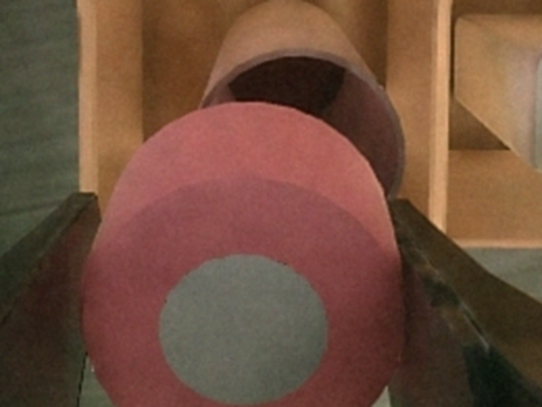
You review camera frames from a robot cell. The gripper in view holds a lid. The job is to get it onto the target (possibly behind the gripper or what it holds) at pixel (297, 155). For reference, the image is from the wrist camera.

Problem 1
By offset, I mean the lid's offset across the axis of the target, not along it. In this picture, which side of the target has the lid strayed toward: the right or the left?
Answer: It has strayed toward the left.

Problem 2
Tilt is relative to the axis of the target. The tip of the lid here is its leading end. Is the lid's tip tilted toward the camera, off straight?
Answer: Yes.

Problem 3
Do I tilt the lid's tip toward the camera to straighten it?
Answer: No.

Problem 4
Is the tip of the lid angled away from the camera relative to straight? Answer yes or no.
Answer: no

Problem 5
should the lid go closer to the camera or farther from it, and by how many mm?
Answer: closer to the camera, 5 mm

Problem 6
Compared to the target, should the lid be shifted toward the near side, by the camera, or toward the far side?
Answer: Toward the near side, 5 mm.
